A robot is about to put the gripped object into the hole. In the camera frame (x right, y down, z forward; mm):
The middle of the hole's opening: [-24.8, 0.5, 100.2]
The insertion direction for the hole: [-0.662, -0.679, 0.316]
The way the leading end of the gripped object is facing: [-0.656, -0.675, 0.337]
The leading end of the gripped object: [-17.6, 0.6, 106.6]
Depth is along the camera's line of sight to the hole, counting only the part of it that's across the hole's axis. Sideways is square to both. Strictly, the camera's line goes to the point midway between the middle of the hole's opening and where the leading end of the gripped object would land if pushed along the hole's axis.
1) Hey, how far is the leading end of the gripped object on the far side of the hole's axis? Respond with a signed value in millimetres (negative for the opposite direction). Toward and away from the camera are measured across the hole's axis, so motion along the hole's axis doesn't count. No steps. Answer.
6.8
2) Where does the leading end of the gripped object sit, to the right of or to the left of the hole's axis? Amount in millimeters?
right, 6.2 mm
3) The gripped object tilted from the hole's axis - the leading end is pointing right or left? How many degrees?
0 deg
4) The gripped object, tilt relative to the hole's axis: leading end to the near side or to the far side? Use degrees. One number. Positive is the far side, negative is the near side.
1
